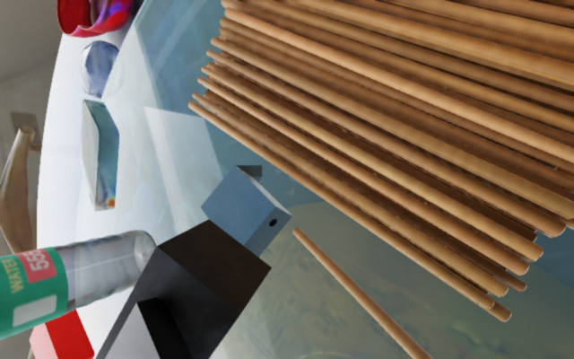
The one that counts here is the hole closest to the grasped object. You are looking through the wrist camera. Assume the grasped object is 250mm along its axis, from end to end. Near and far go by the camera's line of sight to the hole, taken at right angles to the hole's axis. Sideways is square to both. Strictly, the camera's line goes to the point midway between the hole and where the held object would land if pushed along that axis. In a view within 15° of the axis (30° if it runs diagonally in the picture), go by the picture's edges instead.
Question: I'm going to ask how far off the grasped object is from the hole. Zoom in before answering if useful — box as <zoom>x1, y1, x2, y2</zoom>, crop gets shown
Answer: <zoom>240, 190, 340, 290</zoom>
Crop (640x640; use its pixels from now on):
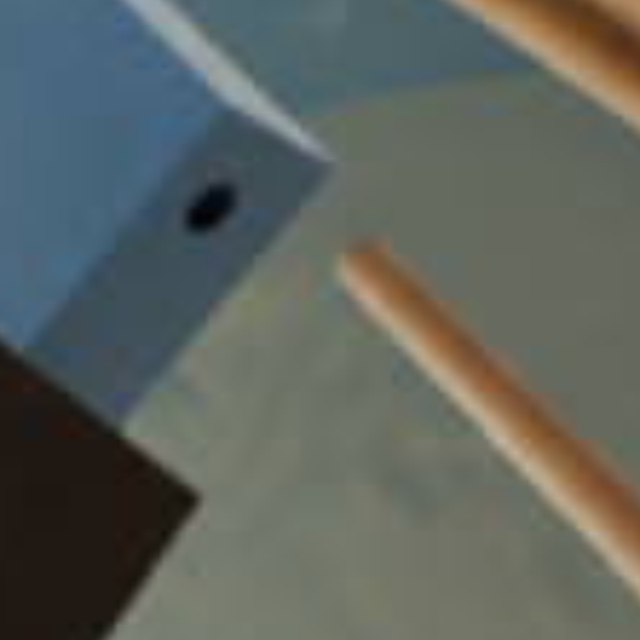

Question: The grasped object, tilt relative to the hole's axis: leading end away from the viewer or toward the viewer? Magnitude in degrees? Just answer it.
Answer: 6 degrees toward

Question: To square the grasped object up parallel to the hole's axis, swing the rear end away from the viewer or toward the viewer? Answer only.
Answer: Toward

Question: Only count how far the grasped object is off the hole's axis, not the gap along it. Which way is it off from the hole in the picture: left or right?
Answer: Right

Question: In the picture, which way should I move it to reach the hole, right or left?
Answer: left

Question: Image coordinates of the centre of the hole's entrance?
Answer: (211, 208)

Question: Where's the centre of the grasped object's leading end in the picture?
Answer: (351, 253)

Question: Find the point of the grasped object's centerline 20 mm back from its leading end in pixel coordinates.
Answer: (491, 394)

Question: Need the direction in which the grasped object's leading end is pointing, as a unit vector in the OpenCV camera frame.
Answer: [-0.64, -0.57, 0.51]

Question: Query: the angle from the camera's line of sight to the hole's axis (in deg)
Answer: 57

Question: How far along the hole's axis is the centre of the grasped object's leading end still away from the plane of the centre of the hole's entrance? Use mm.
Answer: 14 mm

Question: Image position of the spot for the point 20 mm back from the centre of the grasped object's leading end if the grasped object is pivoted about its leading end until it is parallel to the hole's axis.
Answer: (485, 388)

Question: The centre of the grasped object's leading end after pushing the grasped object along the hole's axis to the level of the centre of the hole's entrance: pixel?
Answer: (270, 170)
